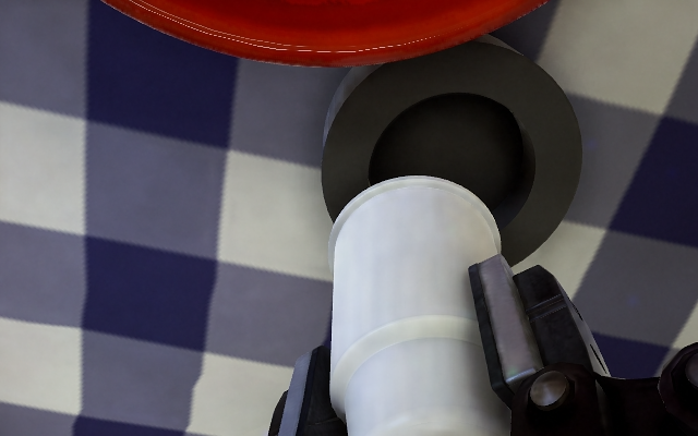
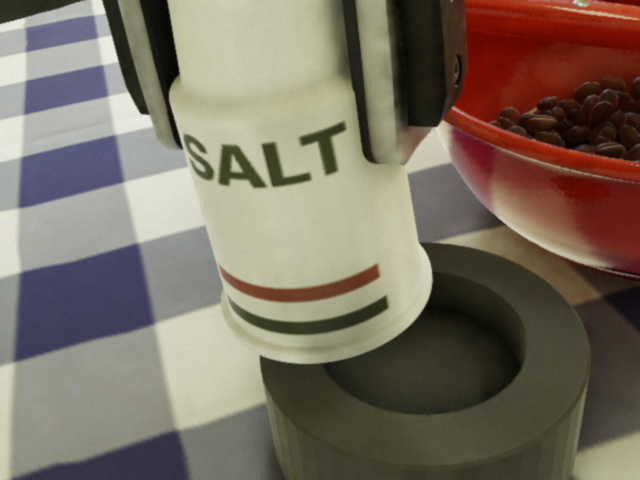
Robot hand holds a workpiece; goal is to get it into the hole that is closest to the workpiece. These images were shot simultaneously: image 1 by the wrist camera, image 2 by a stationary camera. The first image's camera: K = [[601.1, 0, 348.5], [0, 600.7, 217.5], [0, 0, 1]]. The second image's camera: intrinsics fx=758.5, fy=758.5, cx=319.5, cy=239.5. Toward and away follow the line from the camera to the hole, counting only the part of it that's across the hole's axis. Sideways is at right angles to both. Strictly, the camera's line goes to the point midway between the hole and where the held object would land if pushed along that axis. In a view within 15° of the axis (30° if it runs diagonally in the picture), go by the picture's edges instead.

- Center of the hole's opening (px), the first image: (451, 175)
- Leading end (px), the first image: (413, 249)
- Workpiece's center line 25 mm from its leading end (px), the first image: (420, 309)
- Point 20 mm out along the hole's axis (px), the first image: (465, 205)
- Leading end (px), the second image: (327, 291)
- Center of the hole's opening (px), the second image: (420, 335)
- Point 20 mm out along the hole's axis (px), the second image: (419, 263)
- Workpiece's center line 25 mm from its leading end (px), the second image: (304, 193)
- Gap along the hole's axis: 13.0 mm
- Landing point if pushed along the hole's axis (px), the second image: (331, 335)
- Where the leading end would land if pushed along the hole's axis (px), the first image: (408, 228)
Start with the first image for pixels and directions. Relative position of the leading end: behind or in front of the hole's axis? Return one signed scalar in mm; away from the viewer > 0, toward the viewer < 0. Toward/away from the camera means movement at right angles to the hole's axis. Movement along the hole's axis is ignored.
+11.2
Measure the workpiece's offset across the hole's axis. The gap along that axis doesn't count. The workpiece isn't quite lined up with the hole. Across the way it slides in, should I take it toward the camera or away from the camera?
toward
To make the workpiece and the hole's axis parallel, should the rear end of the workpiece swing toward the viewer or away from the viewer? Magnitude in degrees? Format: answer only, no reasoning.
4 deg toward
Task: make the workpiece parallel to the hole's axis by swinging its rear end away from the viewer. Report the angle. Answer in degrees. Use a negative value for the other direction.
-4
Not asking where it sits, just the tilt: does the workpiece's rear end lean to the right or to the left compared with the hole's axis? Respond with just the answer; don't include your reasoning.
Left
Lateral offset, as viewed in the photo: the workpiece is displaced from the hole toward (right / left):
Left
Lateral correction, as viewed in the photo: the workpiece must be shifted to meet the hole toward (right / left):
Right
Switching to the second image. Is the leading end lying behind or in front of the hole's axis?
Behind
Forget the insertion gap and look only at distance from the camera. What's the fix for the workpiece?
Move it toward the camera.
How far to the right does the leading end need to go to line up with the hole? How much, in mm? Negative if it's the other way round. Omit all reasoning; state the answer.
+19.6
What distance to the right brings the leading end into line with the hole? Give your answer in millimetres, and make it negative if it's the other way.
+19.6
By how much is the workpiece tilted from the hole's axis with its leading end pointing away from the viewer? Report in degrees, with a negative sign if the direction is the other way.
+1
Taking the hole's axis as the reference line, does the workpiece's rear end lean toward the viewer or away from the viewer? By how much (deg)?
1 deg toward
